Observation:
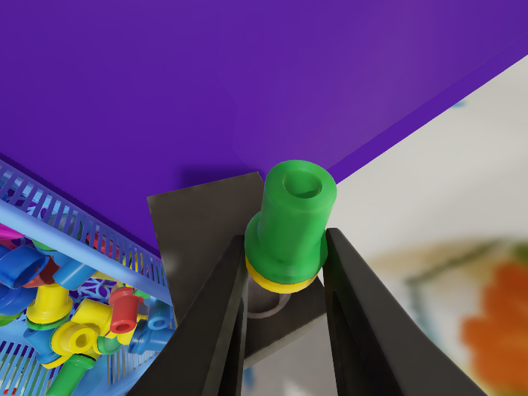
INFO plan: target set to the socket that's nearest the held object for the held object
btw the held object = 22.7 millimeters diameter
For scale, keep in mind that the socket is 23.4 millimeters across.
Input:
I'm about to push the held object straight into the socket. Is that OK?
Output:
No. Swing the held object's back end 4° right, pivoting on its leading end. Shift the held object 5.2 mm left. Then slide it straight in.
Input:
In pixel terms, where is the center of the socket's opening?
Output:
[257, 277]
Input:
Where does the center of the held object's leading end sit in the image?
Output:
[283, 255]
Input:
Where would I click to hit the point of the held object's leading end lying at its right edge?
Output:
[319, 268]
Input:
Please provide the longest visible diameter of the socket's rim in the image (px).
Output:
66 px
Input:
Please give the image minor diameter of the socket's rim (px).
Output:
65 px
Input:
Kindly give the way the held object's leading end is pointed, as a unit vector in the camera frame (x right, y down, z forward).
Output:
[-0.14, 0.68, 0.72]
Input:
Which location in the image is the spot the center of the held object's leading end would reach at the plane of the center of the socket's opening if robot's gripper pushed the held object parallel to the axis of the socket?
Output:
[270, 283]
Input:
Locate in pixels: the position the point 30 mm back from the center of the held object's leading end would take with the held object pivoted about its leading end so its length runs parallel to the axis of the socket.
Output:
[311, 191]
